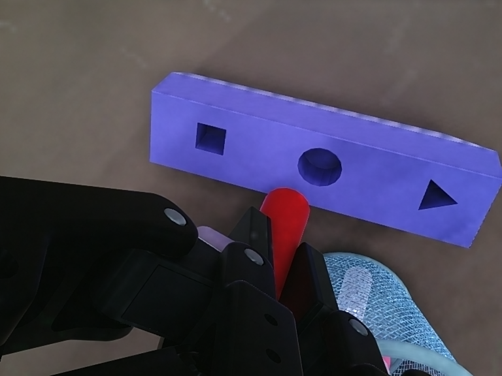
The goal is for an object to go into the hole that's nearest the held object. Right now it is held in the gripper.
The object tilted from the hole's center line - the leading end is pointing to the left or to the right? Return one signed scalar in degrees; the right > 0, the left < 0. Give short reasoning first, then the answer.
Leading end at (288, 203)
10 mm back along its center line: (280, 224)
If it were straight, that would be at (281, 221)
The difference has a component of 0.7 px to the left
At about 3.23 px/mm, that's 0.7 / 3.23 = 0.2 mm
Its back end leans asin(0.2 / 10) = 1° that way, so its leading end points to the right
Answer: 1

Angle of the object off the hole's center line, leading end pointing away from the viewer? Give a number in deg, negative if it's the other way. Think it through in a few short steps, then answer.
Leading end at (288, 203)
10 mm back along its center line: (280, 224)
If it were straight, that would be at (281, 221)
The difference has a component of 3.8 px away from the viewer
At about 2.53 px/mm, that's 3.8 / 2.53 = 1.5 mm
Its back end leans asin(1.5 / 10) = 9° that way, so its leading end points toward the viewer
Answer: -9

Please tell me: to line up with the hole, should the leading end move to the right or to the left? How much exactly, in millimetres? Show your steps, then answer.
Leading end at (288, 203), hole at (319, 167)
Gap along the axis ≈ 30.0 mm
Pushed straight in, it lands at (304, 158)
Its miss has a component of 16.8 px to the left
Scale that way ≈ 2.7 px/mm
Offset = 16.8 / 2.7 = 6.2 mm
Answer: 6.2 mm right

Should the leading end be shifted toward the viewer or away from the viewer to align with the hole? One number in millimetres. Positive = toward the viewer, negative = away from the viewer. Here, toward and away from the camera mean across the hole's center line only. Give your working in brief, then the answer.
Leading end at (288, 203), hole at (319, 167)
Gap along the axis ≈ 30.0 mm
Pushed straight in, it lands at (304, 158)
Its miss has a component of 3.6 px toward the viewer
Scale that way ≈ 2.31 px/mm
Offset = 3.6 / 2.31 = 1.6 mm
Answer: -1.6

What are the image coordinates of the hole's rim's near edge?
(326, 148)

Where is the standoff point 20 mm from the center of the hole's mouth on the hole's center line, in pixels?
(310, 196)

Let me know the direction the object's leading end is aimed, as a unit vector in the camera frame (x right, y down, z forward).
[0.31, -0.63, 0.71]

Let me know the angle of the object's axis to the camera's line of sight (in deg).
45
